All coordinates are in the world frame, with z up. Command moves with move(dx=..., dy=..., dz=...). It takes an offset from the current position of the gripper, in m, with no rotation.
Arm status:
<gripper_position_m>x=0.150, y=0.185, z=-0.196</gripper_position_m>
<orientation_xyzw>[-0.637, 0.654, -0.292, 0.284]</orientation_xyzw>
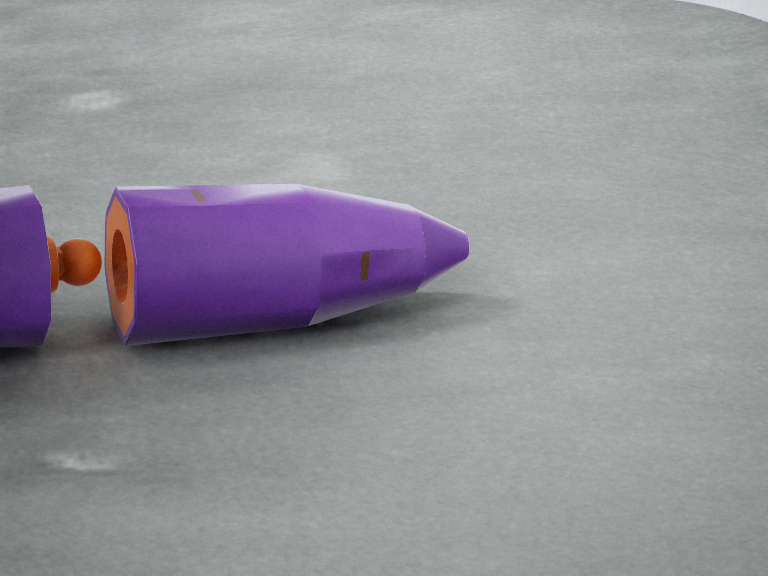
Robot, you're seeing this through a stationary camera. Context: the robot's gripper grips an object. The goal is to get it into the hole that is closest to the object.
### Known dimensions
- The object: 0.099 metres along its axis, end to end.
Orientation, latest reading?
[-0.637, 0.654, -0.292, 0.284]
